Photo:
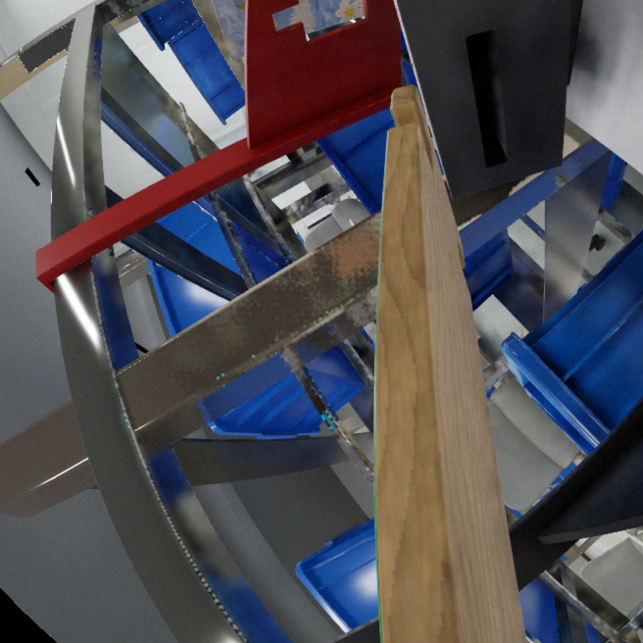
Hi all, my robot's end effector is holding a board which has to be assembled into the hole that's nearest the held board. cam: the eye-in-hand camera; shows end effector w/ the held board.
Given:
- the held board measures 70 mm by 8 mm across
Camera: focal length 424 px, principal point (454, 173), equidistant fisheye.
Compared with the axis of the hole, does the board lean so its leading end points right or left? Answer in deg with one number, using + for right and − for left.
4
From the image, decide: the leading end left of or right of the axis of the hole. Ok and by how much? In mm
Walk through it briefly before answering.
Leading end at (430, 176), hole at (490, 108)
Gap along the axis ≈ 26.1 mm
Pushed straight in, it lands at (416, 125)
Its miss has a component of 75.4 px left
Scale that way ≈ 2.58 px/mm
Offset = 75.4 / 2.58 = 29.2 mm
So: Left, 29.2 mm
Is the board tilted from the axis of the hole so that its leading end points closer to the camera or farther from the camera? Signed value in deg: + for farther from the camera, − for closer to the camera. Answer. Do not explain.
18
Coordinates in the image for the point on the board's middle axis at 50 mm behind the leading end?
(441, 288)
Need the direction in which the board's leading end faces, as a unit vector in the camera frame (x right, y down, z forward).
[-0.10, -0.56, 0.82]
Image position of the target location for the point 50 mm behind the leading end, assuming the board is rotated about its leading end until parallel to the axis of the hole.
(470, 310)
